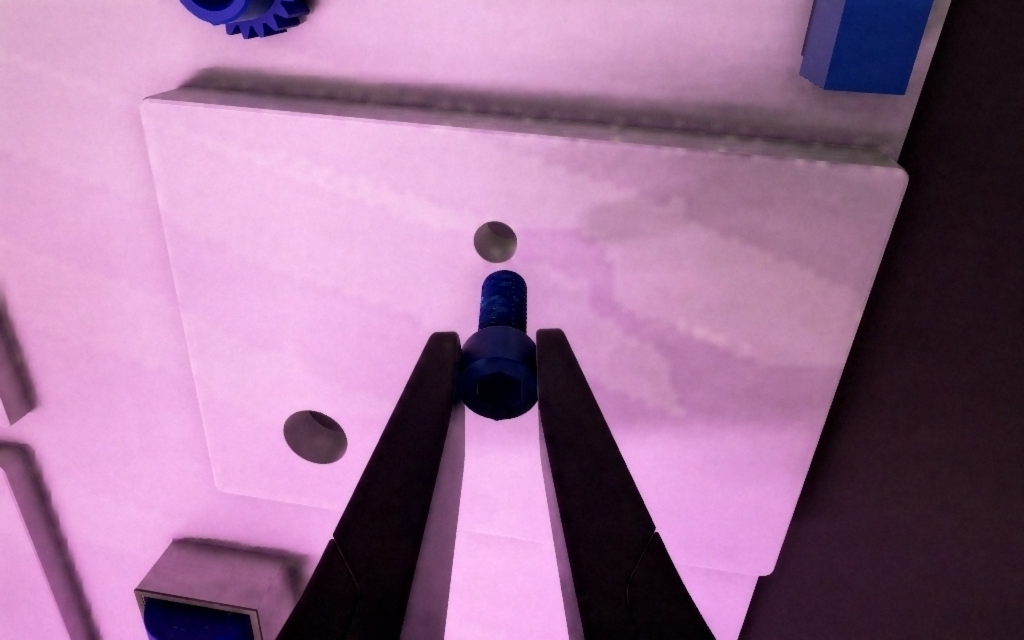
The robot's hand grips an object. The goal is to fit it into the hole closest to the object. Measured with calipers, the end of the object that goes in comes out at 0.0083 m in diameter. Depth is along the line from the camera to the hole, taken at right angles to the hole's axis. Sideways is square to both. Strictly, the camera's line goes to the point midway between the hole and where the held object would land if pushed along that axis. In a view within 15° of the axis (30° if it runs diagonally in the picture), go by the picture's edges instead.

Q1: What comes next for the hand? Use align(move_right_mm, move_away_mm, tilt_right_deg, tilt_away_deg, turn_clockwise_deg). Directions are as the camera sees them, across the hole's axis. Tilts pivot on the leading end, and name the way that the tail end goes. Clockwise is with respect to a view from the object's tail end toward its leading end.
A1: align(-4.9, -0.2, -9, -5, 0)
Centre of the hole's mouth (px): x=495, y=242
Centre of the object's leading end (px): x=504, y=287
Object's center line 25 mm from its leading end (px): x=498, y=375
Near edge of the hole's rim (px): x=503, y=223
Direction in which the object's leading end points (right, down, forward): [0.03, -0.58, 0.81]
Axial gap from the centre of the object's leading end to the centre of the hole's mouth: 17 mm
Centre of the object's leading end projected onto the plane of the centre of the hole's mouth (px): x=517, y=252
